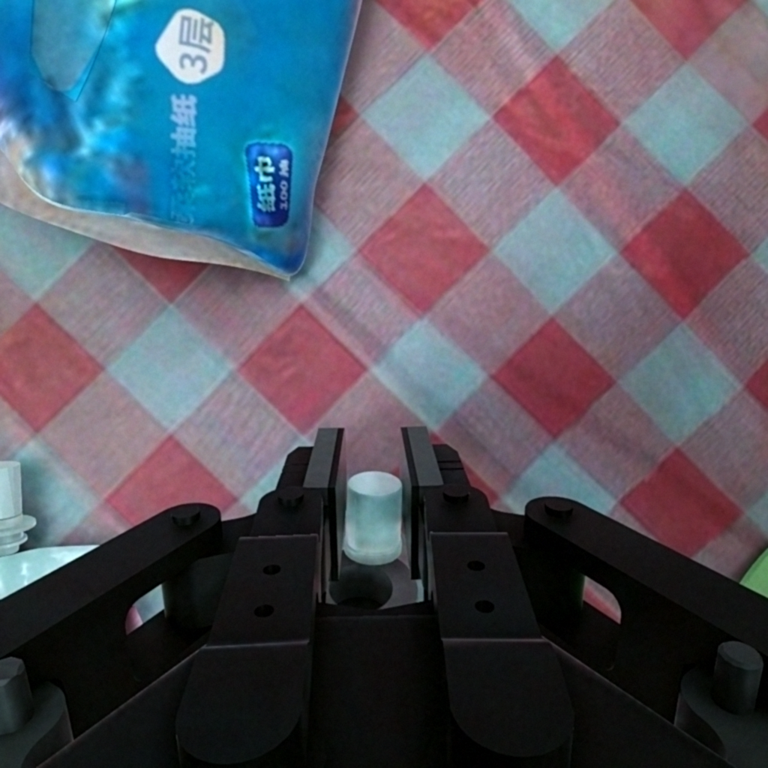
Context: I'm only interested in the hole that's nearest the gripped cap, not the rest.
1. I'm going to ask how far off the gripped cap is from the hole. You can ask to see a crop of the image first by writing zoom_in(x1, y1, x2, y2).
zoom_in(290, 450, 470, 630)
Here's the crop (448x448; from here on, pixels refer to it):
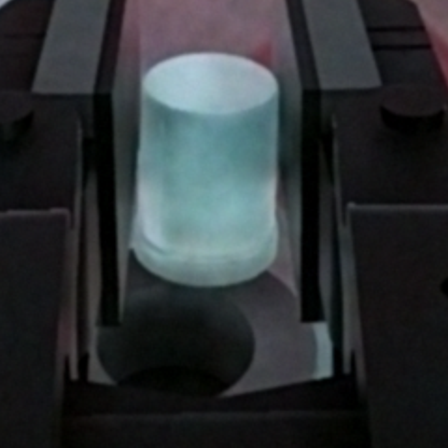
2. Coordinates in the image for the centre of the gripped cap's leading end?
(205, 246)
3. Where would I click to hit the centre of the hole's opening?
(175, 341)
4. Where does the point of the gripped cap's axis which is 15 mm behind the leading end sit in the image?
(209, 116)
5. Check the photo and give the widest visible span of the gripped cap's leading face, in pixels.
143 px
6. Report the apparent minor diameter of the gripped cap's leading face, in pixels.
79 px
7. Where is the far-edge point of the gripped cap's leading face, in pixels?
(206, 208)
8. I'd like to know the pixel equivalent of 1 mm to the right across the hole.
10.1
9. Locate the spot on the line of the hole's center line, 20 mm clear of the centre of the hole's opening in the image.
(182, 181)
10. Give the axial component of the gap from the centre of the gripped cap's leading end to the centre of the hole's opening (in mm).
4.0 mm
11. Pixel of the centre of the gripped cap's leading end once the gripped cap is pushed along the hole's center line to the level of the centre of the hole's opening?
(203, 275)
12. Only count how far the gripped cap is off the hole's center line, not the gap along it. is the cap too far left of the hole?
no
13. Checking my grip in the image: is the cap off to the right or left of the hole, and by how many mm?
Right, 2.6 mm
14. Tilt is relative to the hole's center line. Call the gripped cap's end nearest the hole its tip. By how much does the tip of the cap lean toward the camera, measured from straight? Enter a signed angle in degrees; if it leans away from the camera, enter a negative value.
9°
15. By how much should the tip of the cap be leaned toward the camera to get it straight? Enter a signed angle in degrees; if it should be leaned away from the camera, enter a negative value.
-9°
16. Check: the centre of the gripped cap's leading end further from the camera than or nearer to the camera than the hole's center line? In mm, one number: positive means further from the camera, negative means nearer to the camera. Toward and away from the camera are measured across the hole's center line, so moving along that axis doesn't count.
9.5
